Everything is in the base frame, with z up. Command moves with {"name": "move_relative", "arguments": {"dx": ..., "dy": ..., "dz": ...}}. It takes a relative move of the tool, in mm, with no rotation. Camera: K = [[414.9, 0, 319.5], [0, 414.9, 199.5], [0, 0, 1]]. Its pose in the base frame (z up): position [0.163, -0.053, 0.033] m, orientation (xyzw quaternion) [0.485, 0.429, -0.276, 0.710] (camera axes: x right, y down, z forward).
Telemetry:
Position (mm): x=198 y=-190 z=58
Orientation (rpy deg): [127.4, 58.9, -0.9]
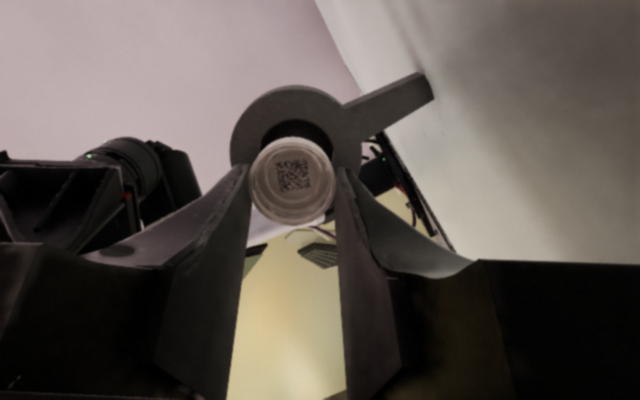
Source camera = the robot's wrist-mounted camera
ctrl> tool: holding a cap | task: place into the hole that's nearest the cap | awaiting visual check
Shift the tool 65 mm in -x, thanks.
{"name": "move_relative", "arguments": {"dx": -65, "dy": 0, "dz": 0}}
